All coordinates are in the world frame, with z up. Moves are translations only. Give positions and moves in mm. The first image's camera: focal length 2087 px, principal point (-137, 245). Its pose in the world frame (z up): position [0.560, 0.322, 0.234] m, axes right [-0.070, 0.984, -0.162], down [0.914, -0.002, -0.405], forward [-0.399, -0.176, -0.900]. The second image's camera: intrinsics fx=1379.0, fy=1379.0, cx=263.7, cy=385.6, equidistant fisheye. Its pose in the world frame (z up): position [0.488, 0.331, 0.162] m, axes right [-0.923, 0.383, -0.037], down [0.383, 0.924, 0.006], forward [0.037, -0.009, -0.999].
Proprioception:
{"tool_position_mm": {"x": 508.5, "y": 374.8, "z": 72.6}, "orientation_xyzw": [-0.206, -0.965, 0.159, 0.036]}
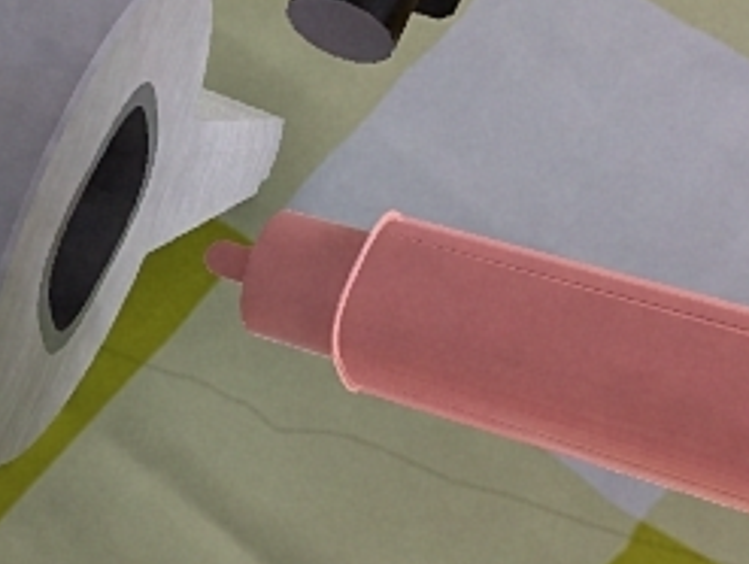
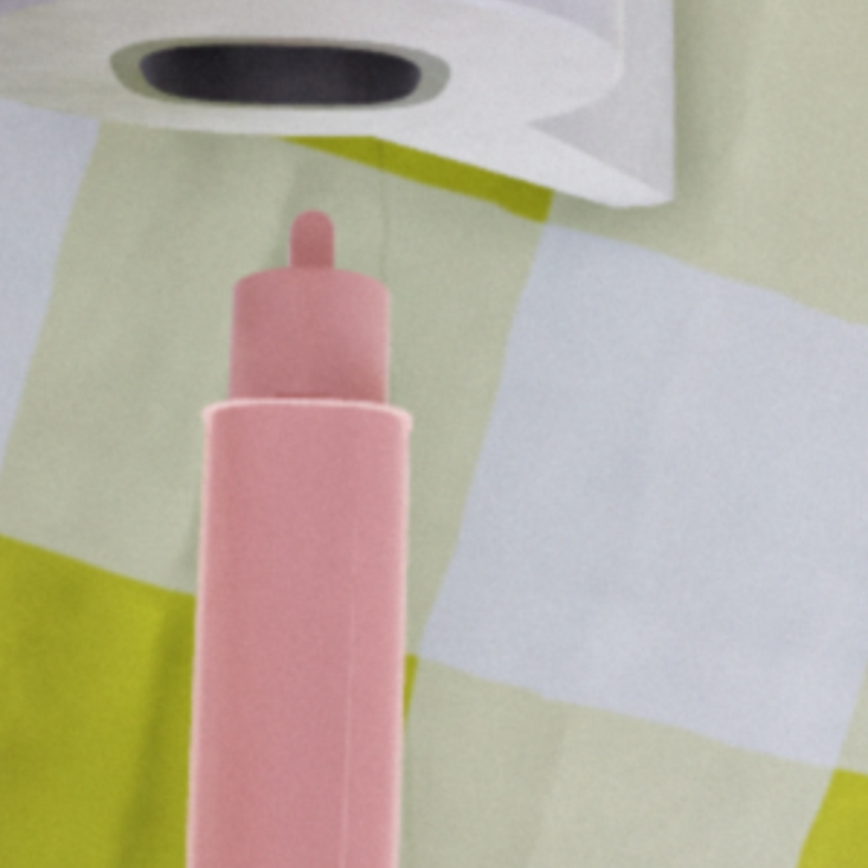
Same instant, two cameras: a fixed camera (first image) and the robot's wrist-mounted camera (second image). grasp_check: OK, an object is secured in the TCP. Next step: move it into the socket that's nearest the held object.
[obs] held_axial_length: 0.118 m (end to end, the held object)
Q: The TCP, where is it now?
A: {"x": 508.5, "y": 374.8, "z": 72.6}
